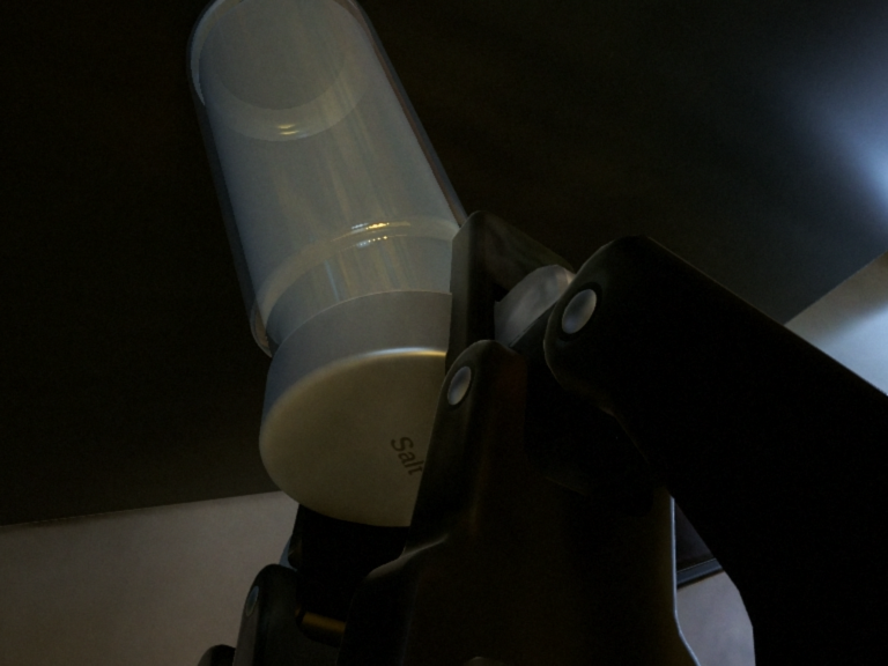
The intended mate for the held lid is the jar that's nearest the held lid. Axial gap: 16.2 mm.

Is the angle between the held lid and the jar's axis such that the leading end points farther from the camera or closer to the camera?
Farther
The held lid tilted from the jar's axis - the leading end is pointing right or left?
Right
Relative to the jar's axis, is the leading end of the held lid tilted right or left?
Right
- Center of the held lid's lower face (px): (405, 389)
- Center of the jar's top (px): (377, 311)
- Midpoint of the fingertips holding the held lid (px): (437, 329)
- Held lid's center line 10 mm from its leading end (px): (408, 437)
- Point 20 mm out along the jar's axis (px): (413, 409)
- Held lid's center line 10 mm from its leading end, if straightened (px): (424, 442)
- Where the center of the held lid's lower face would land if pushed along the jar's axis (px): (376, 311)
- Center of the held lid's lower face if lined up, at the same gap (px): (406, 389)
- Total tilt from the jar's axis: 21°
